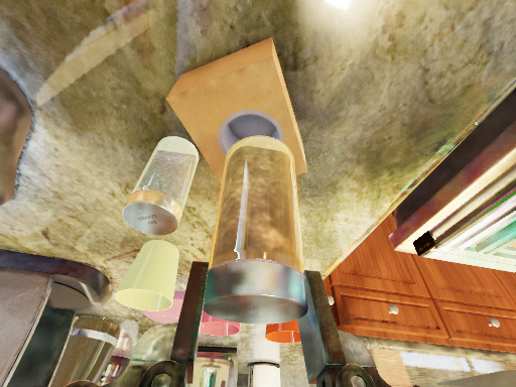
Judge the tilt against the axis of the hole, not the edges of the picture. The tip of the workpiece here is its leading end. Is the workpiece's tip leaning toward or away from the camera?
It's leaning toward the camera.

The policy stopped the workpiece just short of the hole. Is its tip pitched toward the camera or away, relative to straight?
Its tip is pitched toward the camera.

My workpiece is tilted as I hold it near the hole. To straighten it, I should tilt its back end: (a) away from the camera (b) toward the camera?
b

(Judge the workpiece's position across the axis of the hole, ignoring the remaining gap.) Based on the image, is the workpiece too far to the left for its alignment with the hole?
No

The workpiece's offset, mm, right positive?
7.3 mm

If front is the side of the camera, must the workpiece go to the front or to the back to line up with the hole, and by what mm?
To the back, 12.8 mm.
